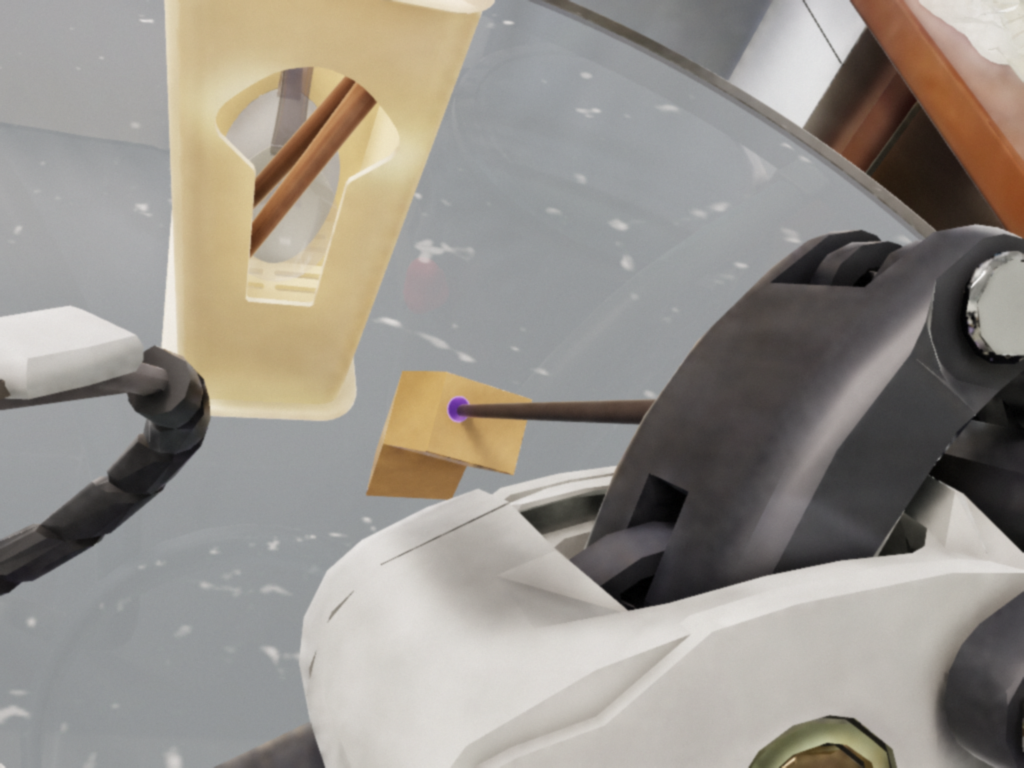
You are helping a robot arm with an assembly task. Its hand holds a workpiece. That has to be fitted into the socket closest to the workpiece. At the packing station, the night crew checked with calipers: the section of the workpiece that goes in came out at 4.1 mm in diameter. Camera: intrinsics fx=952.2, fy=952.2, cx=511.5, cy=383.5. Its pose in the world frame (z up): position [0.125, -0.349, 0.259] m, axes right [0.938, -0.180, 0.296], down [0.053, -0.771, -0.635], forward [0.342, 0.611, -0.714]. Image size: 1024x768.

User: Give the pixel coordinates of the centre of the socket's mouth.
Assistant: (458, 409)
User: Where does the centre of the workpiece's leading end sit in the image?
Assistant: (460, 410)
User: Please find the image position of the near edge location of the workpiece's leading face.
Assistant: (455, 410)
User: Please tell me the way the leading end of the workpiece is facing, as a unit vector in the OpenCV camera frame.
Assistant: [-0.58, 0.02, 0.82]
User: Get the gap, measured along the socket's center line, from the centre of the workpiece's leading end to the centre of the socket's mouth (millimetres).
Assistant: 0 mm
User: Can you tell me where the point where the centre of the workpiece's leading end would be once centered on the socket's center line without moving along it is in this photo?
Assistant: (459, 409)
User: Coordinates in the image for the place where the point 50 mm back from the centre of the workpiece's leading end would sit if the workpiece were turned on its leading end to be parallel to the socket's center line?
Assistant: (559, 420)
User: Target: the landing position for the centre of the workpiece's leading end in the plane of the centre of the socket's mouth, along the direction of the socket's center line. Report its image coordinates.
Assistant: (460, 410)
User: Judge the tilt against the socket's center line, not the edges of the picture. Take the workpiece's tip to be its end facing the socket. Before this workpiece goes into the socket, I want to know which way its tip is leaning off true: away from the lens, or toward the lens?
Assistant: Toward the lens
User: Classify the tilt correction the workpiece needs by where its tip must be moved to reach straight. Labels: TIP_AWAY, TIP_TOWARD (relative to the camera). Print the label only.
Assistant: TIP_AWAY
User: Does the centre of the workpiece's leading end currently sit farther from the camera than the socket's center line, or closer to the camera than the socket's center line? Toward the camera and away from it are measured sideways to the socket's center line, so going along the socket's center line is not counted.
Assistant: farther
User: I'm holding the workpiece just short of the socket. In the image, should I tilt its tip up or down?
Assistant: Up
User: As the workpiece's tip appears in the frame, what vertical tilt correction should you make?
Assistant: Tip tilted up
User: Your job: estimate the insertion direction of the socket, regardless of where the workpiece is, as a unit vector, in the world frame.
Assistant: [-0.20, 0.63, -0.75]
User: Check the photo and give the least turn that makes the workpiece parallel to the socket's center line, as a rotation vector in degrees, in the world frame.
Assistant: [2, -3, -3]
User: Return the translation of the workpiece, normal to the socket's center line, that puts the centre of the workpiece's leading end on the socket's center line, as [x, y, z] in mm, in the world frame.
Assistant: [-0.6, 0.3, 0.4]
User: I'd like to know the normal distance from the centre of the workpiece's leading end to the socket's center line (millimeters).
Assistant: 1 mm
